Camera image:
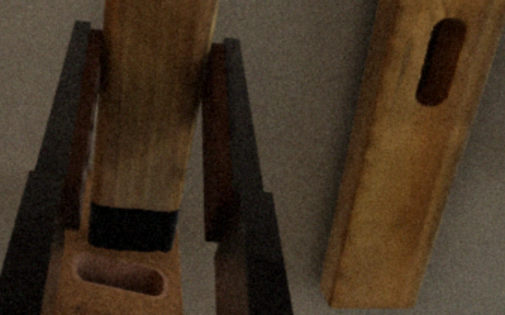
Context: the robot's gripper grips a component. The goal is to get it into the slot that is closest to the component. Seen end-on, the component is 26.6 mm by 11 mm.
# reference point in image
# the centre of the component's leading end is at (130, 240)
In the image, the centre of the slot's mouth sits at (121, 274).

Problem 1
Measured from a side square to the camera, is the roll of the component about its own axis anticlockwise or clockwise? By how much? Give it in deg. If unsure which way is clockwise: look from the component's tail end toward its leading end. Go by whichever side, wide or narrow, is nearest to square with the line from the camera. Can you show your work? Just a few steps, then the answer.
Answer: Across its leading end, its midline runs from (87, 236) to (172, 243)
Square to the camera, that would run from (88, 234) to (172, 245)
So it's rolled about 4° anticlockwise
Final answer: Anticlockwise, 4°
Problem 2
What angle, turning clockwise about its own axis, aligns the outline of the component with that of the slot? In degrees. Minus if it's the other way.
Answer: +1
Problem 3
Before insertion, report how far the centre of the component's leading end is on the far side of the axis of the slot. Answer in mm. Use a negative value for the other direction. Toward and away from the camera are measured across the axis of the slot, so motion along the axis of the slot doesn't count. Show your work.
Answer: Leading end at (130, 240), slot at (121, 274)
Gap along the axis ≈ 8.9 mm
Pushed straight in, it lands at (122, 261)
Its miss has a component of 13.4 px further from the camera
Scale that way ≈ 2.17 px/mm
Offset = 13.4 / 2.17 = 6.2 mm
Final answer: +6.2
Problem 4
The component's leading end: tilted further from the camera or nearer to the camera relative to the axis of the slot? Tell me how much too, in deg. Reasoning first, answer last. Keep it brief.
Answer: If it were straight, the component would be seen about 52° from end-on
It's seen about 42° from end-on
Its tail end leans 52 - 42 = 10° nearer to the camera, so its leading end points further from the camera
Final answer: Further, 10°
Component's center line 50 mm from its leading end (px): (147, 110)
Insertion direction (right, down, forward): [-0.31, 0.84, 0.45]
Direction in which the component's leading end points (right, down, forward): [-0.13, 0.80, 0.59]
